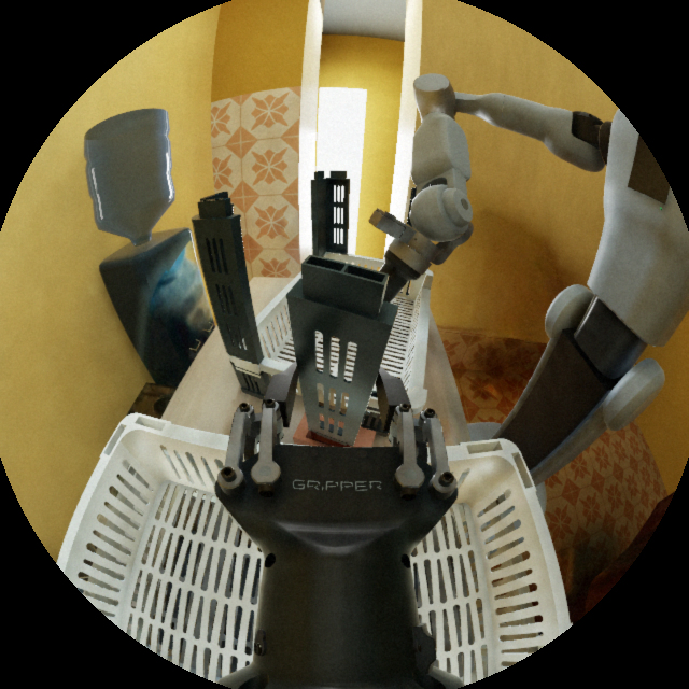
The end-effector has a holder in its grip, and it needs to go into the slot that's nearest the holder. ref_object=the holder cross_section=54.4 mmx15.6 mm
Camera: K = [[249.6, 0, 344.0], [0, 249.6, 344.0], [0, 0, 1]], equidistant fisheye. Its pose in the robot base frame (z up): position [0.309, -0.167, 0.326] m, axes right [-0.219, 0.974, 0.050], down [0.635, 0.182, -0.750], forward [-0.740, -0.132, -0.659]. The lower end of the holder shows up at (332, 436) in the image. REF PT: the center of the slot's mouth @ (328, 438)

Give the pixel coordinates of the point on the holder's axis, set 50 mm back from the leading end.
(333, 422)
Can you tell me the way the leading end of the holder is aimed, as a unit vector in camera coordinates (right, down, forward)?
[-0.06, 0.63, 0.78]
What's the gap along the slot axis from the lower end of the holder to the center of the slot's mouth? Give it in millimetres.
Hard to tell from this far: about 0 to 23 mm. A closer look would settle it.
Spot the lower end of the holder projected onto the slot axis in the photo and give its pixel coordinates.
(328, 436)
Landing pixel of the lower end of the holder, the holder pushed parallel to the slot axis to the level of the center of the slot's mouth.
(332, 439)
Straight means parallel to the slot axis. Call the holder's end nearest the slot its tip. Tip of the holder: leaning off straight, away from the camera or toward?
Away
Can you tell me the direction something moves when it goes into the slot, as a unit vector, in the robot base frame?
[0.00, 0.00, -1.00]
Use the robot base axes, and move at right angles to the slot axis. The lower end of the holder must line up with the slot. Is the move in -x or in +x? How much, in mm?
+x, 1 mm
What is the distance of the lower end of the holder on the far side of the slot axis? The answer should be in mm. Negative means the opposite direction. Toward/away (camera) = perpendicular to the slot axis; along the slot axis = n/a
0
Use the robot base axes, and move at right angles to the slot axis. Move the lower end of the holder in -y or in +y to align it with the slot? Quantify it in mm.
-y, 5 mm
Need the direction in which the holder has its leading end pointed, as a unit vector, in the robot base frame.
[-0.16, -0.05, -0.99]
